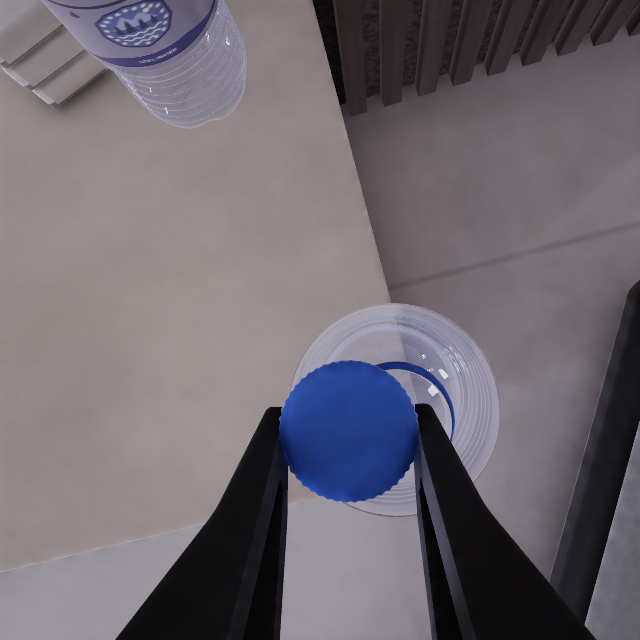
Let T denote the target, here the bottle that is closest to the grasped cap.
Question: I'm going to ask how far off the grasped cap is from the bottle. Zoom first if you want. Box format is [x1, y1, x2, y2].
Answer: [150, 180, 530, 560]
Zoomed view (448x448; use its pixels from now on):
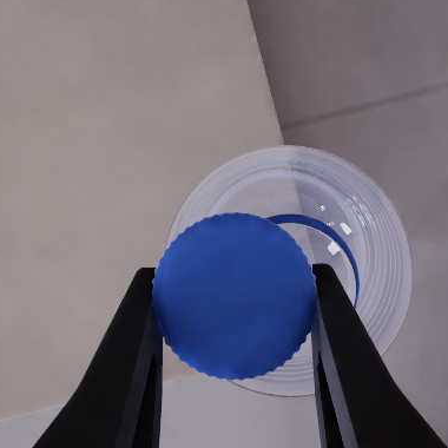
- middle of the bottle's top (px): (291, 287)
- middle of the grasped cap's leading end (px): (234, 292)
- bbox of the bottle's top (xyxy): [228, 224, 355, 351]
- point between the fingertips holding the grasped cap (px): (234, 283)
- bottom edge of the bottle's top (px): (292, 352)
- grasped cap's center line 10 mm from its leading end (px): (234, 295)
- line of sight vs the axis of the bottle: 5 degrees
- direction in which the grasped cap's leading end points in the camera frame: [0.06, 0.12, 0.99]
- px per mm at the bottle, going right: 5.0

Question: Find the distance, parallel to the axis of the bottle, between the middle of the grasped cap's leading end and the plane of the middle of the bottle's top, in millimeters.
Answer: Hard to tell when looking along the axis: probably 5 to 21 mm. A side view would help.
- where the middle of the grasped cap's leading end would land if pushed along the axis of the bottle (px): (237, 286)
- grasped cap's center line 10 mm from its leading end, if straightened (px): (232, 298)

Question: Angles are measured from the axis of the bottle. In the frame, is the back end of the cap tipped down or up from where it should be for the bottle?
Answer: up

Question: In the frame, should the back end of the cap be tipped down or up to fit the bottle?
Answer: down

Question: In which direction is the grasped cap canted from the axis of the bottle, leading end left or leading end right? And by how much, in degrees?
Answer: left, 2 degrees
